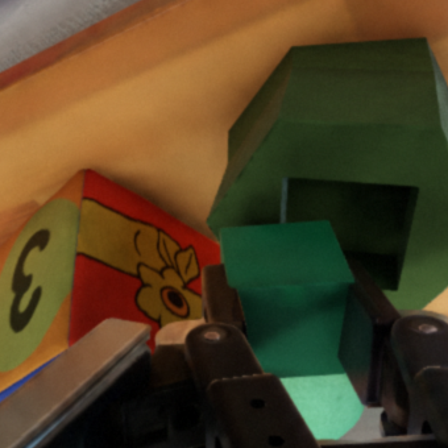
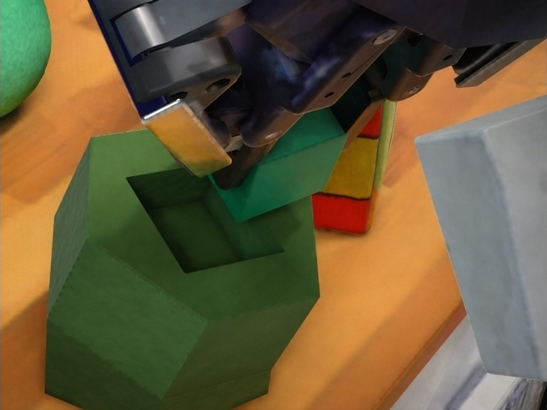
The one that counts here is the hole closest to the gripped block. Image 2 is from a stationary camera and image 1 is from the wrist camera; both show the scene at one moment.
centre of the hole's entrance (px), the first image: [342, 236]
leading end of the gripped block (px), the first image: [273, 268]
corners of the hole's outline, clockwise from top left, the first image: [282, 176], [419, 186], [397, 291], [276, 278]
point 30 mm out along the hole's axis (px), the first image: [335, 306]
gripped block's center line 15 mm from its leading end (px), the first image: [281, 300]
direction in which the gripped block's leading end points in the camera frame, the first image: [-0.02, -0.58, 0.82]
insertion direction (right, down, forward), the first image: [0.25, -0.63, 0.74]
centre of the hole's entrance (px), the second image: [205, 214]
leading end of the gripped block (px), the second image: [256, 166]
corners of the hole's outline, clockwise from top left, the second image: [124, 177], [225, 160], [285, 251], [184, 273]
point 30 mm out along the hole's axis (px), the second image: [247, 141]
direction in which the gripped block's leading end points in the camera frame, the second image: [-0.21, 0.53, 0.82]
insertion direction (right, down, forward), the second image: [-0.39, 0.65, 0.65]
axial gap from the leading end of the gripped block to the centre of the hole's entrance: 9 mm
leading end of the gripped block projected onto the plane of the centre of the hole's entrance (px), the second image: [243, 187]
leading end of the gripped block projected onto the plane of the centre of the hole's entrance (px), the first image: [277, 249]

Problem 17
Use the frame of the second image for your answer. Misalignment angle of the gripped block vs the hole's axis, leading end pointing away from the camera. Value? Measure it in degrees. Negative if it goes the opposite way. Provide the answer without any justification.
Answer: 15

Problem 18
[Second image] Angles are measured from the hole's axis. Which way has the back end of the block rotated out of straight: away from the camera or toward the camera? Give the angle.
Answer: Toward the camera, 15°

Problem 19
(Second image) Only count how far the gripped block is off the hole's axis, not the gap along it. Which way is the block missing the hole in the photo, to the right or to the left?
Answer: It's missing it to the right.

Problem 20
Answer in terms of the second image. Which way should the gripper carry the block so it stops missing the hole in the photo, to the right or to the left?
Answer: It should carry it to the left.

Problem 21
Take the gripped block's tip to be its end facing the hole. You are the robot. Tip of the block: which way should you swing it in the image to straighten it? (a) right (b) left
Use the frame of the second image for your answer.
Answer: b

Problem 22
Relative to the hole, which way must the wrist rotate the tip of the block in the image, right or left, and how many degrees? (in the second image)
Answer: Left, 6 degrees

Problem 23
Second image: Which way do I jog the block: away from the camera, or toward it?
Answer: toward

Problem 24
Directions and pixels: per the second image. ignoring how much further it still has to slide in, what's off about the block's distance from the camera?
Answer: it's too far

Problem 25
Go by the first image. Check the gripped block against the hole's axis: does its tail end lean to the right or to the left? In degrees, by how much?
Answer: 15° right

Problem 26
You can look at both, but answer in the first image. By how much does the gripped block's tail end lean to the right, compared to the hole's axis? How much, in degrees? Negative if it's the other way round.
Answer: 15
